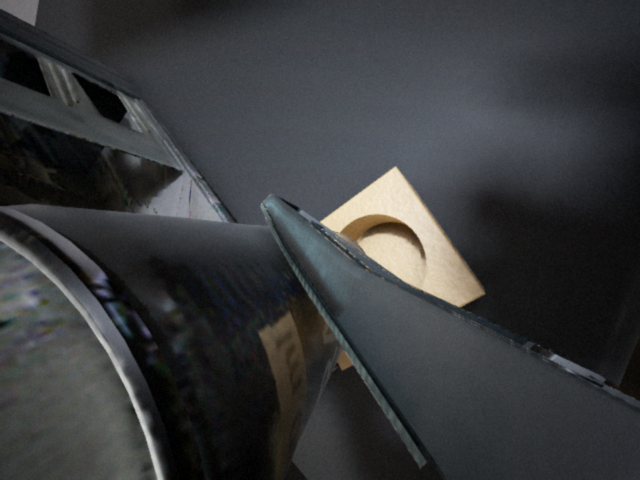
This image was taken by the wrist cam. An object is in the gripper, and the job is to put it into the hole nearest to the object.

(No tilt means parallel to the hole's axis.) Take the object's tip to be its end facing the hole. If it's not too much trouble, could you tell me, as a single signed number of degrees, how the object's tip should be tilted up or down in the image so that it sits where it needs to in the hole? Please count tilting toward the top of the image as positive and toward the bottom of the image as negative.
-6°
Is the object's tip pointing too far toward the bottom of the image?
No
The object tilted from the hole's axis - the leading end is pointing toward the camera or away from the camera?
away
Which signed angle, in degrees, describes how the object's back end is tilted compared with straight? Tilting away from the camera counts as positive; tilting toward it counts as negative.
-12°
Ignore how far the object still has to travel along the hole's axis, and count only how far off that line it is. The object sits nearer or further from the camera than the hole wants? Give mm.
Further, 26.3 mm.
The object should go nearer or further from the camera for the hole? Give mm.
Nearer, 26.3 mm.
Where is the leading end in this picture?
(325, 277)
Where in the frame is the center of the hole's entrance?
(374, 263)
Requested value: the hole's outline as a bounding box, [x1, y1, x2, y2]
[329, 214, 426, 313]
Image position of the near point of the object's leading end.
(374, 275)
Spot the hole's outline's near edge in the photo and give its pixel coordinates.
(426, 262)
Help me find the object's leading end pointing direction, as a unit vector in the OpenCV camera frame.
[0.22, -0.01, 0.97]
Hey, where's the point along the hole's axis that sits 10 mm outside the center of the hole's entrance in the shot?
(369, 263)
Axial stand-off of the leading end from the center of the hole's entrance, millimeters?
7.1 mm
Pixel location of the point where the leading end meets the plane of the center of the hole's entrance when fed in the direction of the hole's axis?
(330, 277)
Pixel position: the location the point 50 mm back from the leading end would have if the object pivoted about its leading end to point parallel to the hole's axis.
(277, 280)
